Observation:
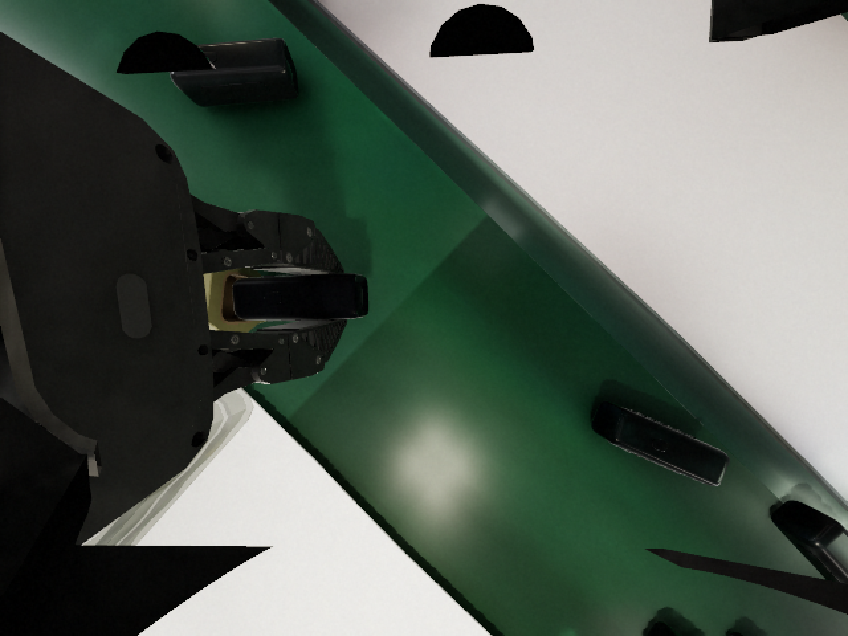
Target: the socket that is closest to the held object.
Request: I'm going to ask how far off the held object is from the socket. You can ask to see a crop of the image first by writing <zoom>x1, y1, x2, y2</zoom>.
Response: <zoom>160, 160, 420, 420</zoom>
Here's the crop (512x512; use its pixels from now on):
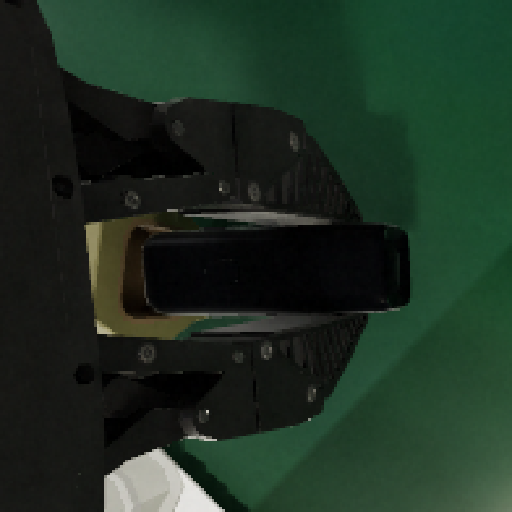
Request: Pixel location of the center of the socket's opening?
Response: x=159, y=272
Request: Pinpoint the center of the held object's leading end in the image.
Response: x=172, y=273
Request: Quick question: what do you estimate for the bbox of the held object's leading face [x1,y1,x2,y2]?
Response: [136, 236, 202, 312]
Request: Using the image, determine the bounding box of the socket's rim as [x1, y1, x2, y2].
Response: [118, 220, 193, 318]
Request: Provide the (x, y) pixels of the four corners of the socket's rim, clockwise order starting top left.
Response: x=129, y=220, x=193, y=235, x=184, y=317, x=118, y=318
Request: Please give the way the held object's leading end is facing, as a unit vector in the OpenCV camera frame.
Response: [-0.98, 0.01, 0.18]
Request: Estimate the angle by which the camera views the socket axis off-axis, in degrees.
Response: 55
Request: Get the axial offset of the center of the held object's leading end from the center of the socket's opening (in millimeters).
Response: 5.0
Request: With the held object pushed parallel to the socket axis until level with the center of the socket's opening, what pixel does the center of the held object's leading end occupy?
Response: x=159, y=272
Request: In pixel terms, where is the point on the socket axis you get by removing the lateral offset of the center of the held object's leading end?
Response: x=171, y=274
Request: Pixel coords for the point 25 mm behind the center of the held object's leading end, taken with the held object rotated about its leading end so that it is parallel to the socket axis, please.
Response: x=234, y=281
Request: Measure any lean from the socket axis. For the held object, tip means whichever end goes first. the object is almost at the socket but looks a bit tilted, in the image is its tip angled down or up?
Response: its tip is angled down.
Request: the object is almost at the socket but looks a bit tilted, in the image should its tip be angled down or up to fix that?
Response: its tip should be angled up.
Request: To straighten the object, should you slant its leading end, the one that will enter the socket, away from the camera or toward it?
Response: toward
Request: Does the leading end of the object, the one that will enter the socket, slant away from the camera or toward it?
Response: away
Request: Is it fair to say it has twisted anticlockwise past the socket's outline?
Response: Yes
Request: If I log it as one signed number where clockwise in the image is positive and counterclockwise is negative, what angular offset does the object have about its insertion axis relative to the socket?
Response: -5°
